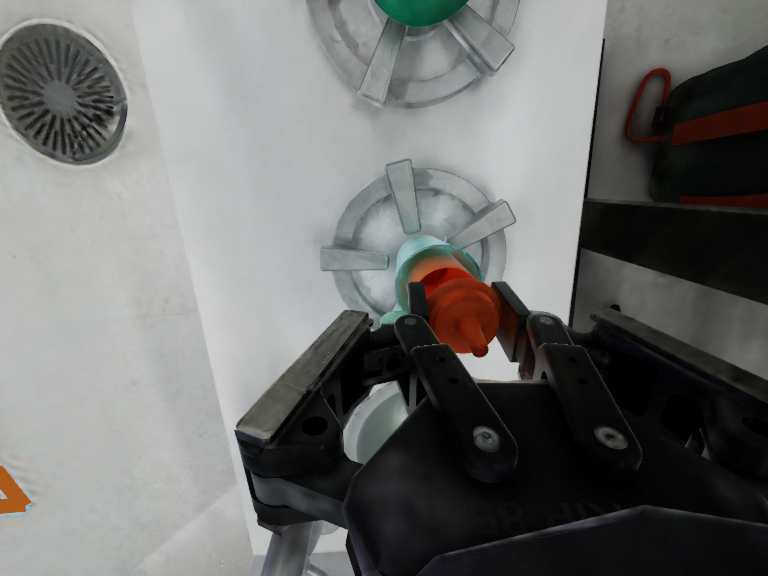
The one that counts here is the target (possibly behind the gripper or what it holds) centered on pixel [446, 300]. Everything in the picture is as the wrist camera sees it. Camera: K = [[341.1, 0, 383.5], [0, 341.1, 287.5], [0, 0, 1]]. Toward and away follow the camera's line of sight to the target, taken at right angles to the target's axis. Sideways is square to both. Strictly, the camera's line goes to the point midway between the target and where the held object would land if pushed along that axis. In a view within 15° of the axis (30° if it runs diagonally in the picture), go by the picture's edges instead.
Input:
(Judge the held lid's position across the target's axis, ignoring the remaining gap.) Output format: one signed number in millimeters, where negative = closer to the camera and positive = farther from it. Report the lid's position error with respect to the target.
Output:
2.0
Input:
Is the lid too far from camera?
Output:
Yes
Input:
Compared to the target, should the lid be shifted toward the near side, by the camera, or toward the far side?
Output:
Toward the near side, 2.0 mm.
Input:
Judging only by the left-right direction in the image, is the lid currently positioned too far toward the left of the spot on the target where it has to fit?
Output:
No
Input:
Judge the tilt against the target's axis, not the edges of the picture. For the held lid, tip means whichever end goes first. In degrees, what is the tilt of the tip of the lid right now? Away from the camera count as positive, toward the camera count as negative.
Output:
-4.7°
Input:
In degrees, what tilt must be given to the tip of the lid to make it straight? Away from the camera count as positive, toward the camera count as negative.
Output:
+4.7°
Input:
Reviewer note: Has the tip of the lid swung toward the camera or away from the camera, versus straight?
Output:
The tip has swung 4.7° toward the camera.
